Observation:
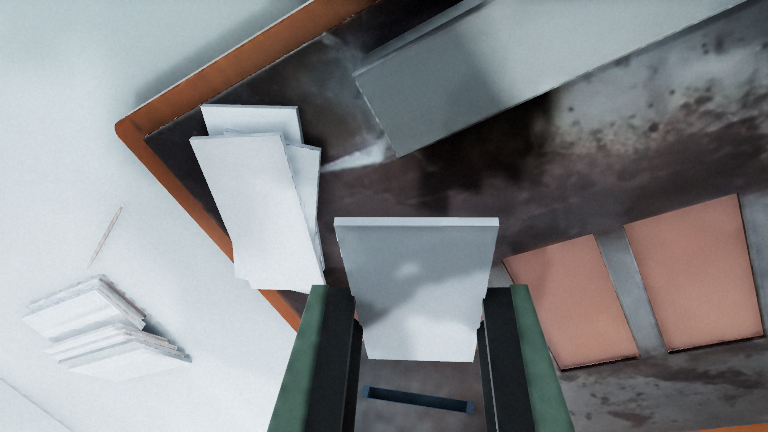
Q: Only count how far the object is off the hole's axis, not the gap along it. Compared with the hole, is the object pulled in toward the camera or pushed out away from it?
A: Pulled in

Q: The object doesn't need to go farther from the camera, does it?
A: Yes, it does.

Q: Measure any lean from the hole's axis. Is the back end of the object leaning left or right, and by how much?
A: Left, 2.4°

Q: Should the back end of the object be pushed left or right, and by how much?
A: Right, 2.4°

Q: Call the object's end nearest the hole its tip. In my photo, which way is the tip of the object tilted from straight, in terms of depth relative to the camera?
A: Away from the camera

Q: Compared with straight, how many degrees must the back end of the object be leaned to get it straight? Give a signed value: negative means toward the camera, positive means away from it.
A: +14.7°

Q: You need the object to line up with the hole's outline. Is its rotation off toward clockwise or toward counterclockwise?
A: It's off toward counterclockwise.

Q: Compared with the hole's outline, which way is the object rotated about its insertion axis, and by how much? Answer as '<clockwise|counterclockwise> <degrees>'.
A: counterclockwise 5.5
